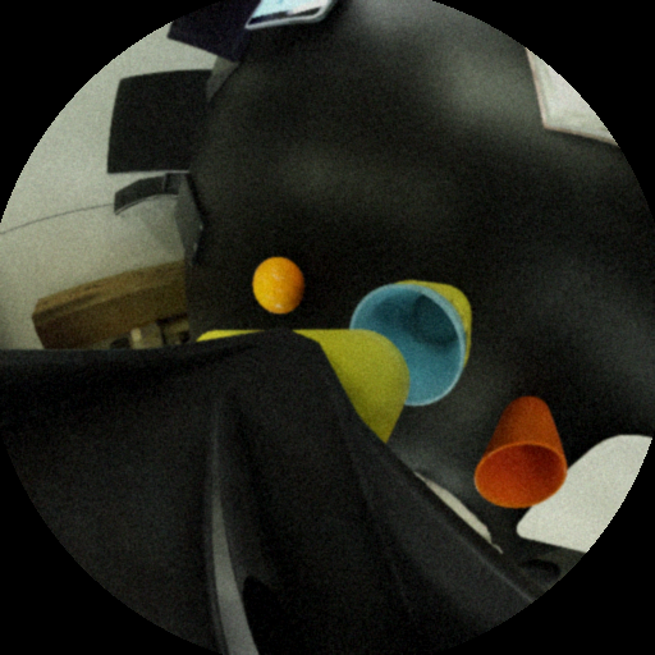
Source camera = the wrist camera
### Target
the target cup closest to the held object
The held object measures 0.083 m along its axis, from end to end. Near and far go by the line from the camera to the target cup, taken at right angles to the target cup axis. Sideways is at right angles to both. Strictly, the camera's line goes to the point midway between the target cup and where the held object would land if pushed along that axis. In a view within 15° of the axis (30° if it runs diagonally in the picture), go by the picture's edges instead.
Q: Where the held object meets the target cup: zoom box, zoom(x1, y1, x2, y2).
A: zoom(290, 200, 550, 460)
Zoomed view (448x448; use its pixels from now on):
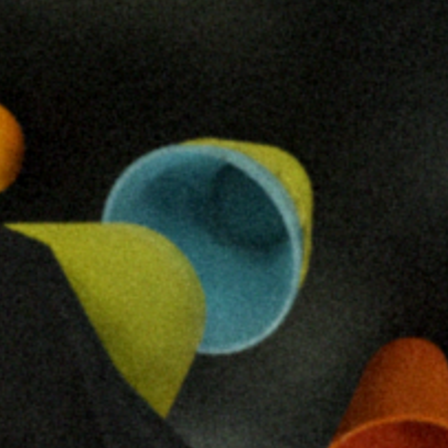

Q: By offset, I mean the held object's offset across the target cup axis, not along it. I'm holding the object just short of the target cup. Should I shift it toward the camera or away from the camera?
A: I should shift it toward the camera.

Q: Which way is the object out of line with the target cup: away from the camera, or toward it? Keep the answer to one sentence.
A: It is out of line away from the camera.

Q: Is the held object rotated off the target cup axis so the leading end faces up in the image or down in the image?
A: Down

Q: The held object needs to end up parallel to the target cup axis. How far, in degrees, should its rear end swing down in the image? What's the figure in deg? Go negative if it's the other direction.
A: 2

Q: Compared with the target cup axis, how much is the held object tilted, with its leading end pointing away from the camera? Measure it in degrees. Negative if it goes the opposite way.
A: 9

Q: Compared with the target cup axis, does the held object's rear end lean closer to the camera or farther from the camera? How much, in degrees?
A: 9° closer

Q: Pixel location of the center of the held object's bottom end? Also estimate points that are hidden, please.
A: [128, 304]

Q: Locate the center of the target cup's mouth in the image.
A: [190, 257]

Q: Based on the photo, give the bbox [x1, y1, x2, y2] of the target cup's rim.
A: [106, 152, 293, 349]

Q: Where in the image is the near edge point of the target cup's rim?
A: [268, 192]

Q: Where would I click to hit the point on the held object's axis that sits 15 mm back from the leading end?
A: [104, 319]

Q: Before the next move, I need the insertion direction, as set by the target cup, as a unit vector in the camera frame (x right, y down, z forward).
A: [0.67, -0.27, 0.70]

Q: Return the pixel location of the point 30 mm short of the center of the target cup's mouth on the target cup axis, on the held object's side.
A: [146, 292]

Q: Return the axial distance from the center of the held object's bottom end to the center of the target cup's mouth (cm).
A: 2.28

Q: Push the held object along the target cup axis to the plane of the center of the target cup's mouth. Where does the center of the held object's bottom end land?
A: [162, 278]

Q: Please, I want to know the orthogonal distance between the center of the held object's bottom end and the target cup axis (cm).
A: 1.55
